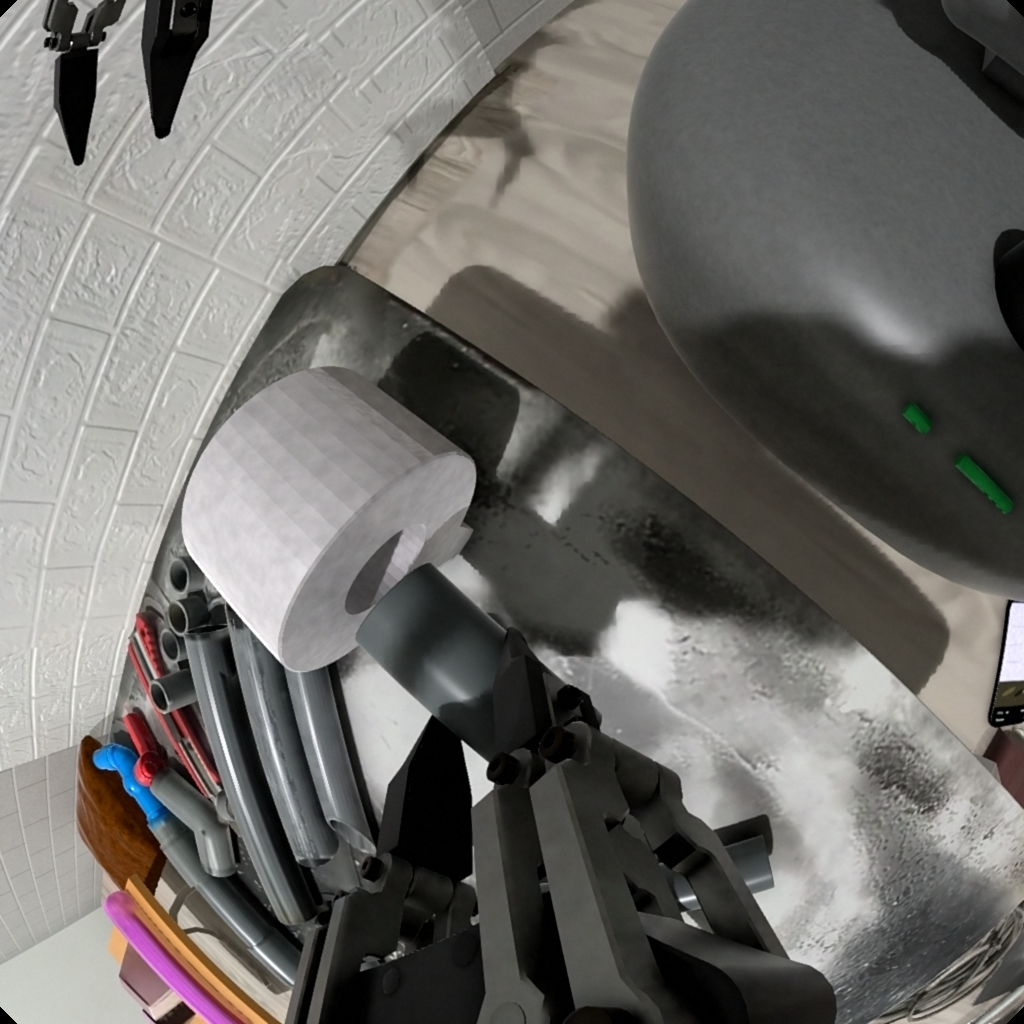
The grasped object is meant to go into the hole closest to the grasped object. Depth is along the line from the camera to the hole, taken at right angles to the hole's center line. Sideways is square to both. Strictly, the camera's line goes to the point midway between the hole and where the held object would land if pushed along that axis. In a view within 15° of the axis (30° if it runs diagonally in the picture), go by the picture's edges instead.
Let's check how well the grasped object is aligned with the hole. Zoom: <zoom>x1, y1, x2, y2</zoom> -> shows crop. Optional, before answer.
<zoom>300, 510, 550, 760</zoom>
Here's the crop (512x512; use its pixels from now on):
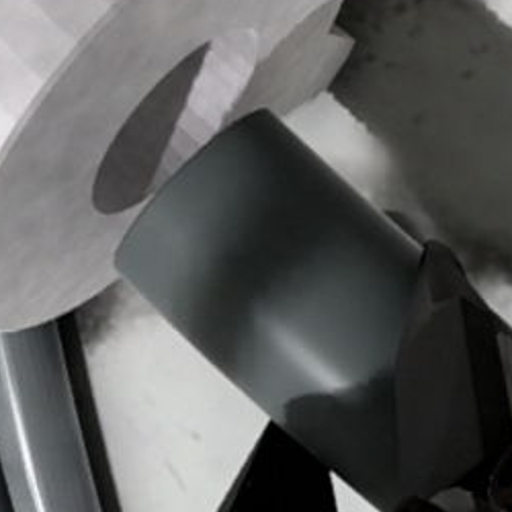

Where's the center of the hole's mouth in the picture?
(178, 123)

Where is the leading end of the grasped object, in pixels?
(191, 188)

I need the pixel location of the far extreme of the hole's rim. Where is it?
(202, 148)

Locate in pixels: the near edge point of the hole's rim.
(148, 92)

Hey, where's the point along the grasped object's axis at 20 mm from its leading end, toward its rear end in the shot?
(291, 283)

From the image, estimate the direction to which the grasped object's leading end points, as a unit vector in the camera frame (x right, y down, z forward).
[-0.75, -0.65, 0.13]

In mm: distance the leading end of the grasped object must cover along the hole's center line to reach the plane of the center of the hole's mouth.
7.9 mm

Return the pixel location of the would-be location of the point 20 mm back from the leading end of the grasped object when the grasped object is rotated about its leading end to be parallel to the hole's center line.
(294, 278)

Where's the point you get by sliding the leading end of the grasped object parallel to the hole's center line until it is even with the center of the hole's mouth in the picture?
(152, 154)

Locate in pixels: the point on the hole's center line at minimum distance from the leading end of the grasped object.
(216, 157)

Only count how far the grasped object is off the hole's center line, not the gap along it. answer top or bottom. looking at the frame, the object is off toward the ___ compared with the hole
bottom

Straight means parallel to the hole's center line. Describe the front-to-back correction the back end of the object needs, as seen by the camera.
Leaning toward the camera

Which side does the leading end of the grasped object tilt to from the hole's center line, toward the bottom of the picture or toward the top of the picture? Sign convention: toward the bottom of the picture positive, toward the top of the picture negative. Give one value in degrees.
-2

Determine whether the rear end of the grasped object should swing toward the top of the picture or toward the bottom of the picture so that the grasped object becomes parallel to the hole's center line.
up
